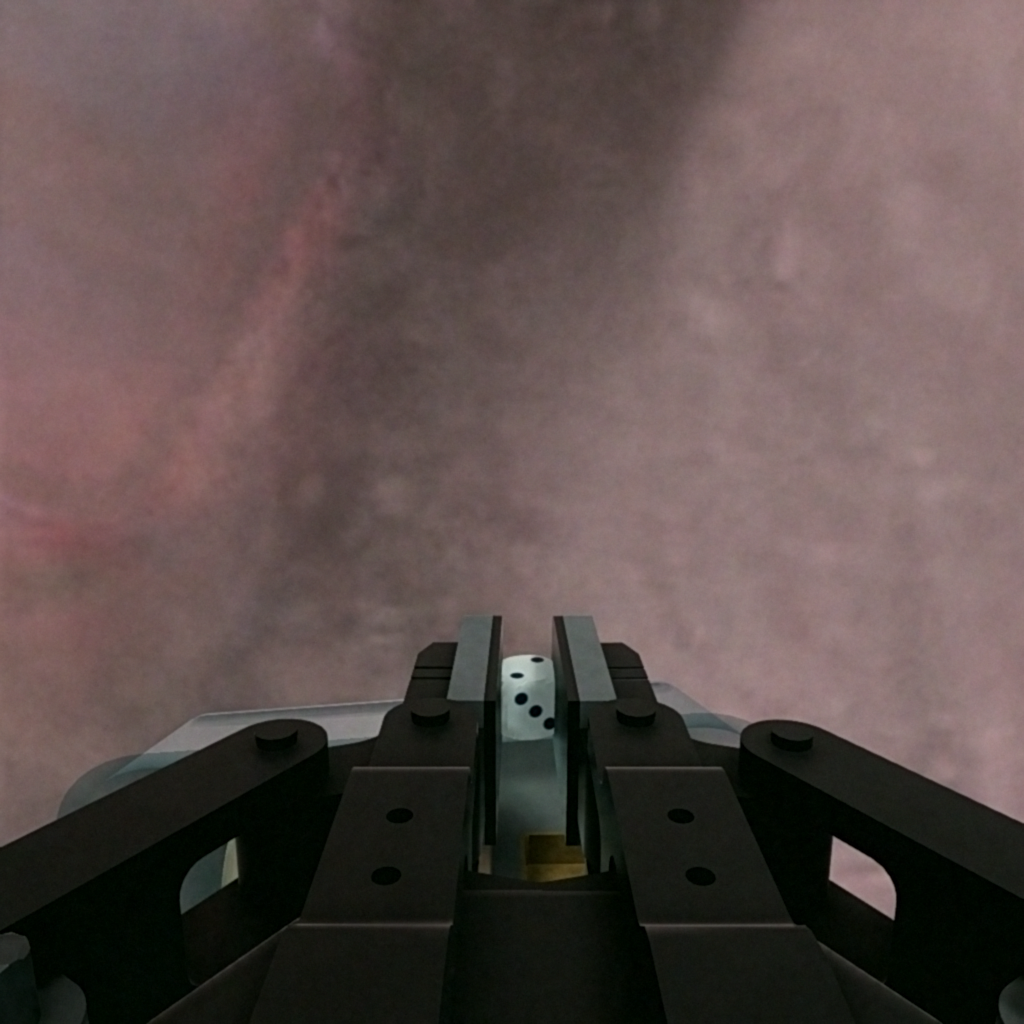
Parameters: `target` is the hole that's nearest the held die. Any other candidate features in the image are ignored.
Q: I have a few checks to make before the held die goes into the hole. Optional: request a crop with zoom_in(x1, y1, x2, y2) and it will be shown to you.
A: zoom_in(300, 610, 680, 990)
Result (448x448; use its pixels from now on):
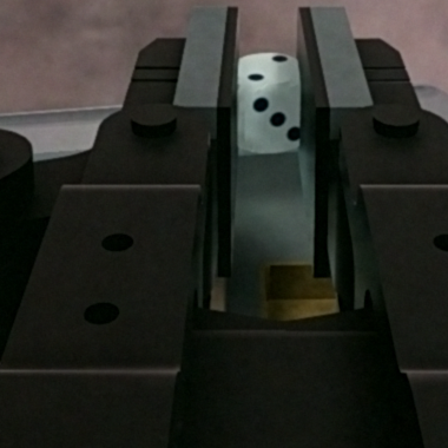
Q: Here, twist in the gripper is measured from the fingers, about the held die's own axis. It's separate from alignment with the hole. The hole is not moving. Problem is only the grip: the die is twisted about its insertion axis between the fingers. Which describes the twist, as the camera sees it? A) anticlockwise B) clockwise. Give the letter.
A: A
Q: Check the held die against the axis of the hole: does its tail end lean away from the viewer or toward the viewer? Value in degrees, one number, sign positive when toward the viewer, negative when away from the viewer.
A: 0
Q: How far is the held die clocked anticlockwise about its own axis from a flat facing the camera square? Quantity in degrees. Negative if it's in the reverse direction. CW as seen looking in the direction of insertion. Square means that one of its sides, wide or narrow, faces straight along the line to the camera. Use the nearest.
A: 15
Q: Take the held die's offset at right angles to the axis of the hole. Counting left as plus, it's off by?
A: 8.4 mm
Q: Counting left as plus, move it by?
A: -8.4 mm
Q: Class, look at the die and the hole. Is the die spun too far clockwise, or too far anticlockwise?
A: anticlockwise
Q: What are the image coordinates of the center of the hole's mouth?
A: x=320, y=297
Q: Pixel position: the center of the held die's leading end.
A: x=267, y=135
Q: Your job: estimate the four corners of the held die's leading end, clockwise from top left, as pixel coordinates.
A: x=223, y=123, x=292, y=114, x=314, y=149, x=240, y=159
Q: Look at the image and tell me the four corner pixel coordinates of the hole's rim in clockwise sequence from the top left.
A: x=264, y=265, x=366, y=264, x=382, y=333, x=268, y=335
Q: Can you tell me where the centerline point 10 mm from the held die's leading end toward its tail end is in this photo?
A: x=267, y=74
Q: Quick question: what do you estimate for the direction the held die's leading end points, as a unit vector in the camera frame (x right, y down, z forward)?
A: [0.00, 0.96, 0.27]
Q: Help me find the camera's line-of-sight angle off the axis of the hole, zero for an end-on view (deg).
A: 53
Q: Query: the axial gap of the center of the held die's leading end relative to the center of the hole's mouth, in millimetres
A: 27.8
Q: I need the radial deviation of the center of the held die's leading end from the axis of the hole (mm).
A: 8.5
